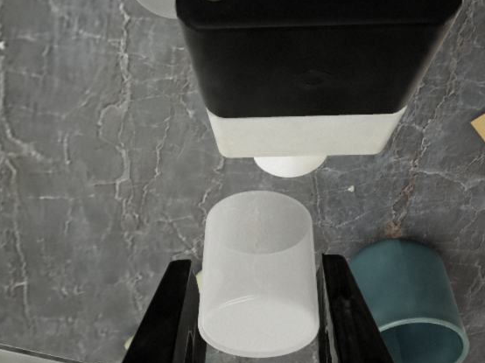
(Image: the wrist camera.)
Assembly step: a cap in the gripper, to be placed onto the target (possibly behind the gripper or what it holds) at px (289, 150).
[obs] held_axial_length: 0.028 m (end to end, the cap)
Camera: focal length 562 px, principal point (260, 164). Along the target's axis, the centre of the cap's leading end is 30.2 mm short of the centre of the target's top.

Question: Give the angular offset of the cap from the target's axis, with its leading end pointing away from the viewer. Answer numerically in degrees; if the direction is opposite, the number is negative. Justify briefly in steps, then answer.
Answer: If it were straight, the cap would be seen about 44° from end-on
It's seen about 52° from end-on
Its tail end leans 52 - 44 = 8° away from the viewer, so its leading end points toward the viewer
So: -8
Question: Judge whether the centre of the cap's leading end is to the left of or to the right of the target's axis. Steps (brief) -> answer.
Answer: Leading end at (259, 225), target at (289, 150)
Gap along the axis ≈ 30.2 mm
Pushed straight on, it lands at (259, 149)
Its miss has a component of 29.4 px to the left
Scale that way ≈ 3.54 px/mm
Offset = 29.4 / 3.54 = 8.3 mm
So: Left
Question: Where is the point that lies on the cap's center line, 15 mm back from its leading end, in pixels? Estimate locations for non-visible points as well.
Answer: (258, 278)
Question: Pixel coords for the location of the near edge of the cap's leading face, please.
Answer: (256, 190)
